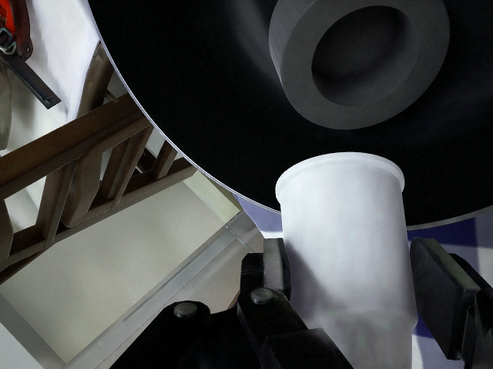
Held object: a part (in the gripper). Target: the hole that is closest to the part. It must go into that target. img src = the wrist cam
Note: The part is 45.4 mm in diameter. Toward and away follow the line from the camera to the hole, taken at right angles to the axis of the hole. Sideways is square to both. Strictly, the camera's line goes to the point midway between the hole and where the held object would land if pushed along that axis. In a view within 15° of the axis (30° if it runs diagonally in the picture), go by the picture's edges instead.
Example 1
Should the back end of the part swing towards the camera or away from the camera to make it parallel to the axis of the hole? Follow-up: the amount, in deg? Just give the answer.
12° towards
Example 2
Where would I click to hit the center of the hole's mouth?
(365, 59)
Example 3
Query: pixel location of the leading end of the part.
(338, 186)
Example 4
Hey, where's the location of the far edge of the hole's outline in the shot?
(383, 98)
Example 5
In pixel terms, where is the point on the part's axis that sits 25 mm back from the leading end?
(345, 250)
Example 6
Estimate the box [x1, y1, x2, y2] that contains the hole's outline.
[311, 5, 419, 106]
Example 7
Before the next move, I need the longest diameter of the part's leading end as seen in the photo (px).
128
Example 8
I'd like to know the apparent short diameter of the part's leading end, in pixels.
61
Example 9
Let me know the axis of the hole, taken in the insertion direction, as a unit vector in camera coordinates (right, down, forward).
[-0.14, -0.67, 0.73]
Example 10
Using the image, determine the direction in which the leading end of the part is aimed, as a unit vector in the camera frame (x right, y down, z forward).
[0.00, -0.87, 0.50]
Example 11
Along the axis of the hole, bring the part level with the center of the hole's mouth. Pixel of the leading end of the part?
(296, 84)
